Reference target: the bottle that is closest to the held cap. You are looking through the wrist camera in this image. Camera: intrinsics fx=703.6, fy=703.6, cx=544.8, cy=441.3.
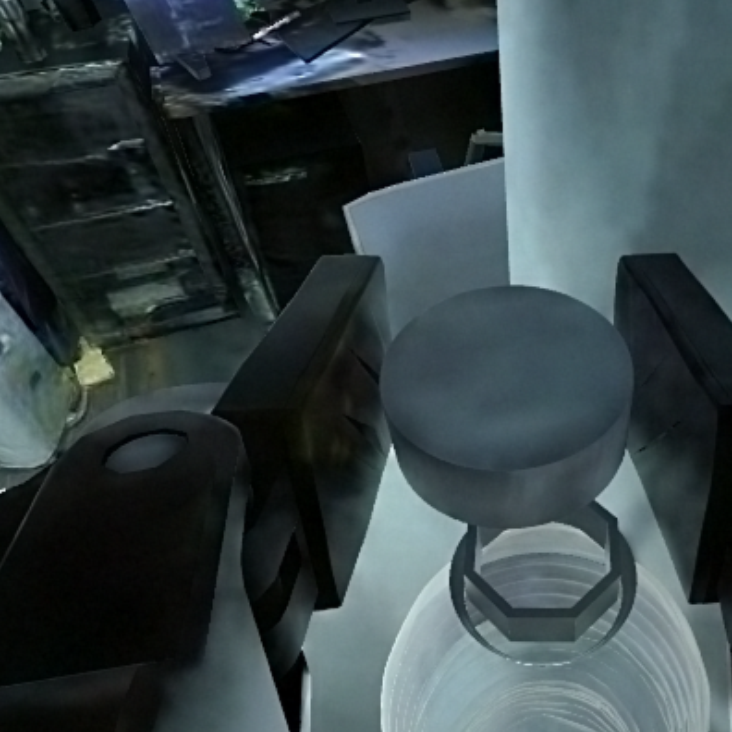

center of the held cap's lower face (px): (511,430)
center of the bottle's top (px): (542,545)
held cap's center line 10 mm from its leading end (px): (507,373)
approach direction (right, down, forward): [0.00, 0.62, 0.78]
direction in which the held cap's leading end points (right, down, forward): [0.01, 0.61, 0.79]
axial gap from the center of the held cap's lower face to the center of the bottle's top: 18 mm
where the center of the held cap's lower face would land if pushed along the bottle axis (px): (516,512)
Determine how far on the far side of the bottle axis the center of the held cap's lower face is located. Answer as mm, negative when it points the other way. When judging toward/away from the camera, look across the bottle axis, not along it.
+5
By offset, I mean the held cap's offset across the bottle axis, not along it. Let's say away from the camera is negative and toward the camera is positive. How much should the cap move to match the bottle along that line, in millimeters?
+5 mm
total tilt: 1°
